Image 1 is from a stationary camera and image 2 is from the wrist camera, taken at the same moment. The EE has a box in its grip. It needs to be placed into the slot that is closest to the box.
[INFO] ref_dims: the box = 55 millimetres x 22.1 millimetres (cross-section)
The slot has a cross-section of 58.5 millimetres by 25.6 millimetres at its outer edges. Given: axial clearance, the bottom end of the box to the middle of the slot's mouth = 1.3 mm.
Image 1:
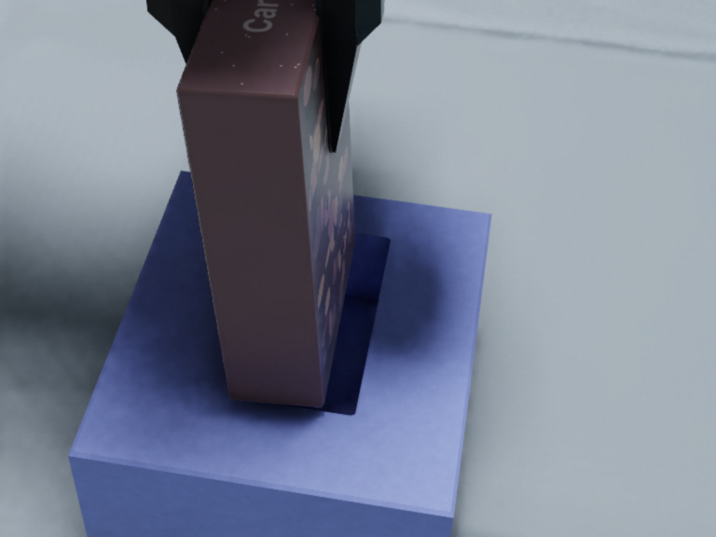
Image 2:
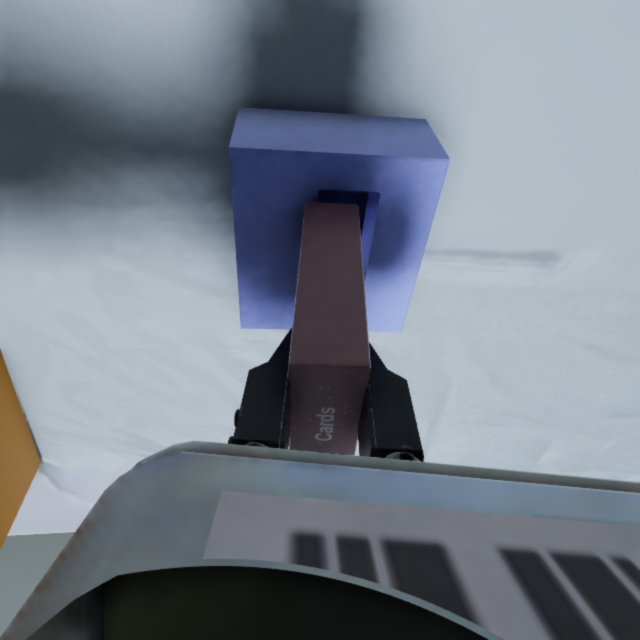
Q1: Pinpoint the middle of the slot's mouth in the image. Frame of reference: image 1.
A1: x=322, y=313
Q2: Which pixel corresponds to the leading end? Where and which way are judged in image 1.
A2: x=296, y=316
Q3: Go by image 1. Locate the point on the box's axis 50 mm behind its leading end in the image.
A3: x=280, y=160
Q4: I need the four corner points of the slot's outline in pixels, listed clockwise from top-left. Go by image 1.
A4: x=295, y=224, x=391, y=237, x=354, y=416, x=245, y=399
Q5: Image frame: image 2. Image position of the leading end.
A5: x=328, y=257
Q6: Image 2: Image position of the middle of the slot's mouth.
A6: x=342, y=250
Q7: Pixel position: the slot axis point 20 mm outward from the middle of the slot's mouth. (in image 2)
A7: x=345, y=277
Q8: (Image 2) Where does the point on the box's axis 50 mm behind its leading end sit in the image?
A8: x=326, y=335
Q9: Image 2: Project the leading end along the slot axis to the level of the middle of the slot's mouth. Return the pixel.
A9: x=328, y=255
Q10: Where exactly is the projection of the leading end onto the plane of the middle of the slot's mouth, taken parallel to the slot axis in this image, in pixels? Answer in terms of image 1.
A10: x=296, y=319
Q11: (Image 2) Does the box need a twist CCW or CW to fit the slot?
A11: It needs a 1.7° twist CW.
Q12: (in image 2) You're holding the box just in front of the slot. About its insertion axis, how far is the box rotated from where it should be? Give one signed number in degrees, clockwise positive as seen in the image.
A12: -1.7°
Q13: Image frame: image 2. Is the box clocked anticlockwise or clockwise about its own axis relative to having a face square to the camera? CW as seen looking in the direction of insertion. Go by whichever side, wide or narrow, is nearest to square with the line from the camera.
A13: clockwise
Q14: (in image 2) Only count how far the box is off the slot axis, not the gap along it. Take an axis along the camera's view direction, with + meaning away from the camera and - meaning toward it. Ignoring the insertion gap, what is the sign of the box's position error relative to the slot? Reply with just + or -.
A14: +
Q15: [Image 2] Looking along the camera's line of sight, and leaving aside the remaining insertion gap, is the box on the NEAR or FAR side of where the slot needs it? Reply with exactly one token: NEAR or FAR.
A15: FAR
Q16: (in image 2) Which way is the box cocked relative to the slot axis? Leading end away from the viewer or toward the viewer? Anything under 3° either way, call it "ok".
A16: ok
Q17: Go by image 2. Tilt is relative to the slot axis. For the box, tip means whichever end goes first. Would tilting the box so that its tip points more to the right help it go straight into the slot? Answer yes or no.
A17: no
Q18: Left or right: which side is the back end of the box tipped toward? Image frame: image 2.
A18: Left
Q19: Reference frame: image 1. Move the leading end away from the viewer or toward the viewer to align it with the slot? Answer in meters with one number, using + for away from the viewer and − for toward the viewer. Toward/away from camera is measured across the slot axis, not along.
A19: 0.0021
